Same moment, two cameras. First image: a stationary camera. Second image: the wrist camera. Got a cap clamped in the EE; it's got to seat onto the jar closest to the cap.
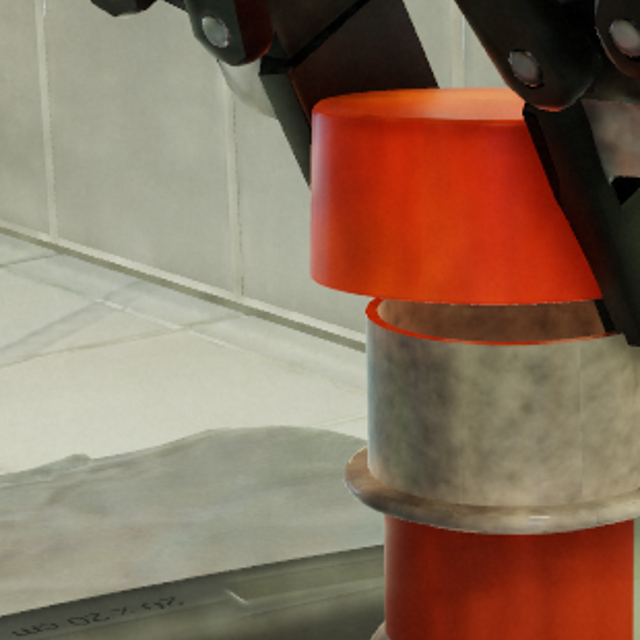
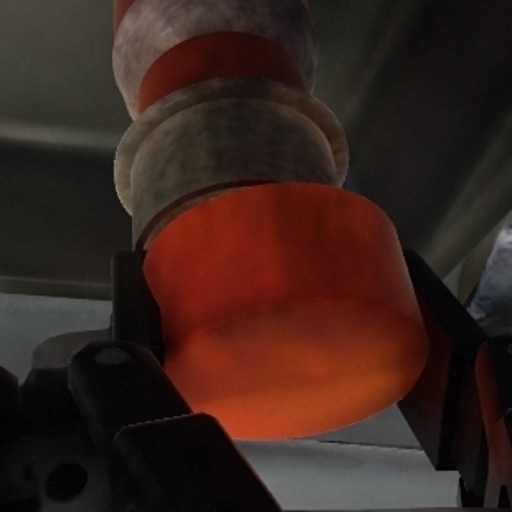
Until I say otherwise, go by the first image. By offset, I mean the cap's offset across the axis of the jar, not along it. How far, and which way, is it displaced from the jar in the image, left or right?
4.5 mm left

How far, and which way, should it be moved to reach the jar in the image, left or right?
4.5 mm right

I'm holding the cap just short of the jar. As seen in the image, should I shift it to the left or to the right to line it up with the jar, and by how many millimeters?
To the right, 4.5 mm

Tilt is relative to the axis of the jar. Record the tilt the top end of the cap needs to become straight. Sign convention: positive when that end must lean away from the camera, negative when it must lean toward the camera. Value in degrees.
-5°

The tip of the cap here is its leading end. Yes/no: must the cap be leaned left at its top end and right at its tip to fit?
yes

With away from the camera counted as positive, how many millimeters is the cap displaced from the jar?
0.8 mm

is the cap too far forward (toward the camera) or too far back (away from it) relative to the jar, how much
too far back, 0.8 mm

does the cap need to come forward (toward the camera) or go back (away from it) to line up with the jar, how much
forward, 0.8 mm
